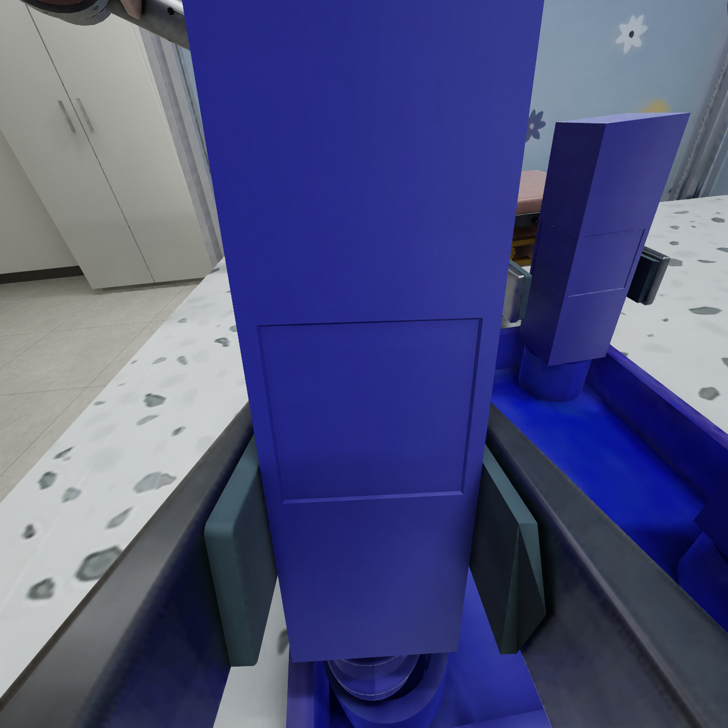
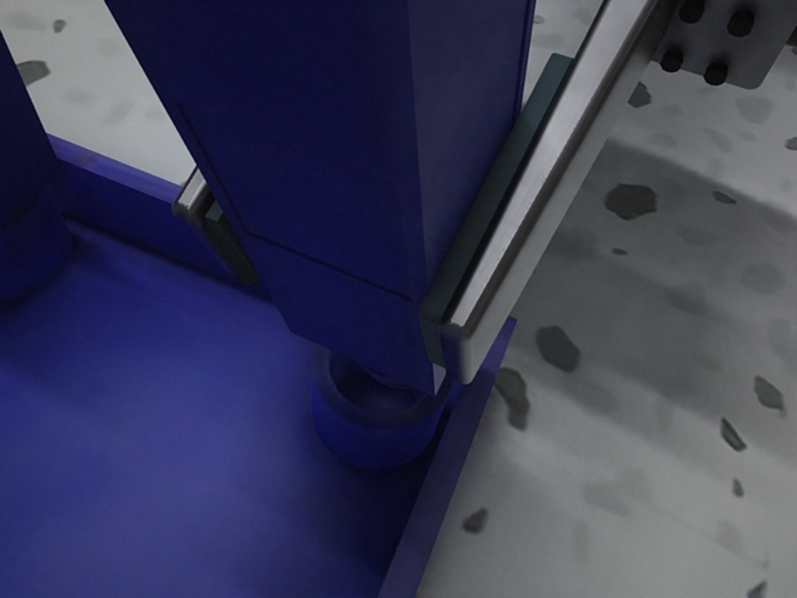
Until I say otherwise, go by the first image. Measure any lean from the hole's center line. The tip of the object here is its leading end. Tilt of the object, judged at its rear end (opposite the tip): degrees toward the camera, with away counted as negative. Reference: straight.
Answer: -11°

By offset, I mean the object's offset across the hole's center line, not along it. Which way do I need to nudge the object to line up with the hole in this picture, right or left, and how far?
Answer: Right, 4 mm

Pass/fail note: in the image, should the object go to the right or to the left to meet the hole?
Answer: To the right

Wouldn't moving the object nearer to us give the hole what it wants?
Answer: No

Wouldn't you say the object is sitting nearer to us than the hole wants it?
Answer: Yes

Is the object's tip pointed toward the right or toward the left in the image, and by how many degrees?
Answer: Toward the left, 7°

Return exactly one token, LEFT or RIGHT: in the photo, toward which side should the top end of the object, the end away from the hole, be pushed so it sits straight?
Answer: LEFT
